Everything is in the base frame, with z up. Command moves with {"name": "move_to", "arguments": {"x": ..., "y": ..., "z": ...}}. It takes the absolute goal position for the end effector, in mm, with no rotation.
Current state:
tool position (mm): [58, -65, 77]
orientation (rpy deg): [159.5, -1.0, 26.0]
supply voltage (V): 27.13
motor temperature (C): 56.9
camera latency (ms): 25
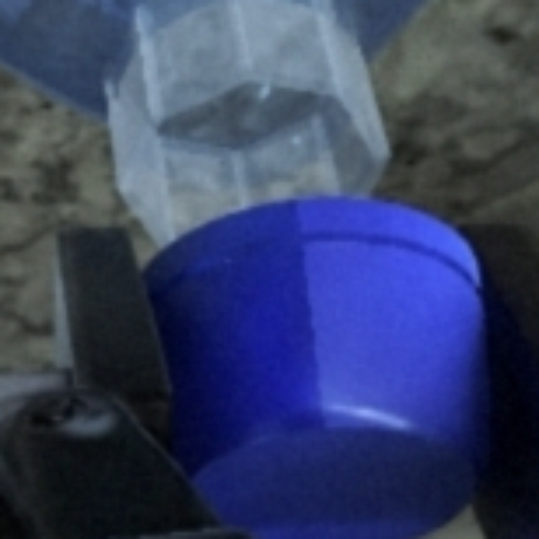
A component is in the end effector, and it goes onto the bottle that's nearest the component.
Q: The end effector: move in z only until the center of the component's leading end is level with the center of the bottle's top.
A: {"name": "move_to", "arguments": {"x": 58, "y": -65, "z": 63}}
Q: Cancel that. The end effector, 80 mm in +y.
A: {"name": "move_to", "arguments": {"x": 58, "y": 15, "z": 77}}
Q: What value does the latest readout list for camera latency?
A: 25 ms
